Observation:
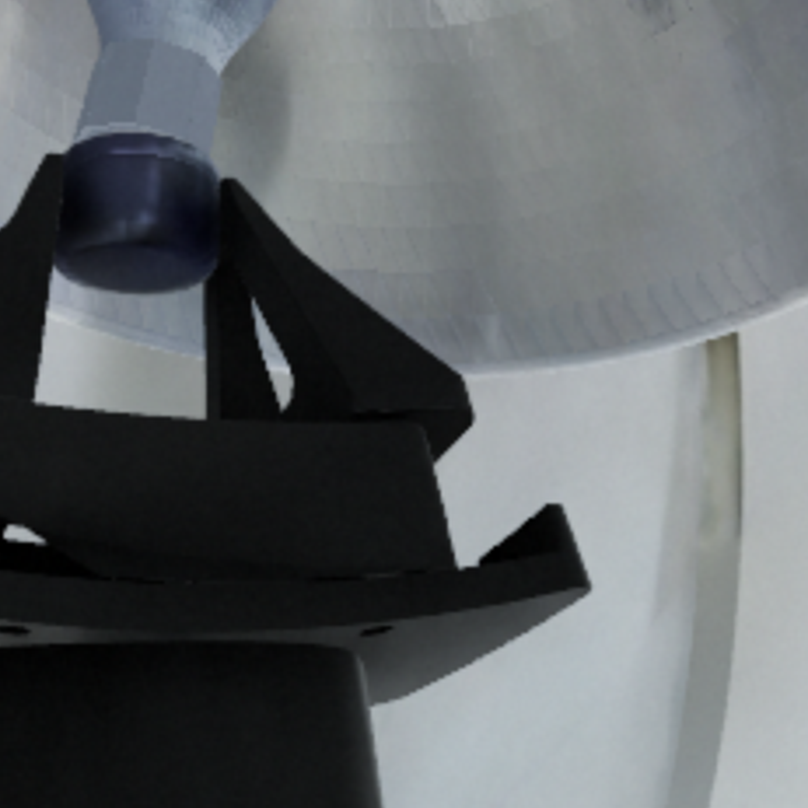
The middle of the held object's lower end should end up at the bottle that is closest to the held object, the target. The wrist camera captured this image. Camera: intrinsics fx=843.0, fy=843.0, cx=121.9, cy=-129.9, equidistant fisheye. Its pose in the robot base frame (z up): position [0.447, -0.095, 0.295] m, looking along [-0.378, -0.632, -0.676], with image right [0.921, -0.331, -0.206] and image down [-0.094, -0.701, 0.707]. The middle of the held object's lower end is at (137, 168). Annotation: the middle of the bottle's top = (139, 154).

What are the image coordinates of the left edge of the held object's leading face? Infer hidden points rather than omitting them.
(58, 159)

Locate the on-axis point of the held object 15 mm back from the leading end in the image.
(133, 230)

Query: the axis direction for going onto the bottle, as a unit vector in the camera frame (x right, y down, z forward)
[0.21, -0.71, 0.68]

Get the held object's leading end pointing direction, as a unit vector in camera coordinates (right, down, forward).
[0.06, -0.64, 0.77]

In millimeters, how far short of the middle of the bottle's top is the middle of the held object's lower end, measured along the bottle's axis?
3 mm

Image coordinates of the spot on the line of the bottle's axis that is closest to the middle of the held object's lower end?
(136, 167)

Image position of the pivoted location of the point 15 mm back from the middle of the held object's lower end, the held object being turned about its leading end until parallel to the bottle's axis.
(122, 232)

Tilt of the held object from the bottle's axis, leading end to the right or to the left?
Left

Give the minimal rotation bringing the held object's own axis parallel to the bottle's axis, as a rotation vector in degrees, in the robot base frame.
[3, -10, 0]

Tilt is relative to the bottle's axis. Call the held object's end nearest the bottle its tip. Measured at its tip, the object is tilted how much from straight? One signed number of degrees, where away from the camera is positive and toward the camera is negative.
+7°

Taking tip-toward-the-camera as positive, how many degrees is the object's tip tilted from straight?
-7 degrees

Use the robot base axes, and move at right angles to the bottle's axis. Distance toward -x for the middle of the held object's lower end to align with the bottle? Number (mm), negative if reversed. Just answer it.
0

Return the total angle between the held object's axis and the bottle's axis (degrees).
10

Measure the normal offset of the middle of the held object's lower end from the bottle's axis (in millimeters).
0
